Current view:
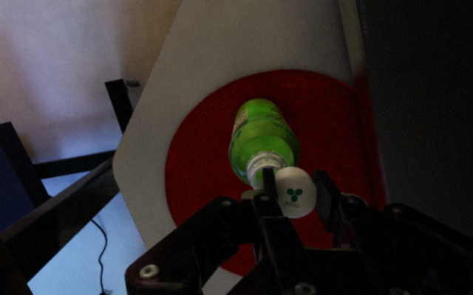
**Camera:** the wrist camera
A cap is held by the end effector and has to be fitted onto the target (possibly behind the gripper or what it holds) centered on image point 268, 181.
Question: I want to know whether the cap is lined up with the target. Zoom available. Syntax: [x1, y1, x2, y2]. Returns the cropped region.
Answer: [240, 120, 350, 230]
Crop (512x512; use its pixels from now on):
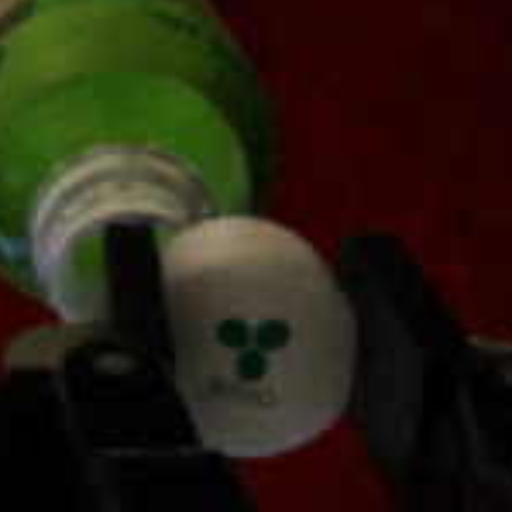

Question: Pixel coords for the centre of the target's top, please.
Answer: (131, 284)

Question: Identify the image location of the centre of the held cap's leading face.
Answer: (232, 311)

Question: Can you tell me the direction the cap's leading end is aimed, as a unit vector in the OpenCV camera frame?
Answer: [0.05, -0.22, 0.97]

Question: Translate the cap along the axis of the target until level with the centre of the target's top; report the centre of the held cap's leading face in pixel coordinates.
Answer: (224, 287)

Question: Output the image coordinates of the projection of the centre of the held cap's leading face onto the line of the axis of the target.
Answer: (135, 309)

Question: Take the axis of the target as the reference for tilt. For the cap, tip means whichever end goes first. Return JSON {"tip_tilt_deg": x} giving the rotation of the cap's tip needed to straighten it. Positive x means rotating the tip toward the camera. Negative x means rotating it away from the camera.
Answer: {"tip_tilt_deg": 6}

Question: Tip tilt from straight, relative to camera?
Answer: 6° away from the camera.

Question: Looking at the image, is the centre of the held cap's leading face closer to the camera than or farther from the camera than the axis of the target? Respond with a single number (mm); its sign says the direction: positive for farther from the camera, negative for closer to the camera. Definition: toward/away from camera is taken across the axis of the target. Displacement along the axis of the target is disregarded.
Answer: 3.9

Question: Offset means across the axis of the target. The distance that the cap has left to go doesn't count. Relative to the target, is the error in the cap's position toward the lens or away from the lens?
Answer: Away from the lens
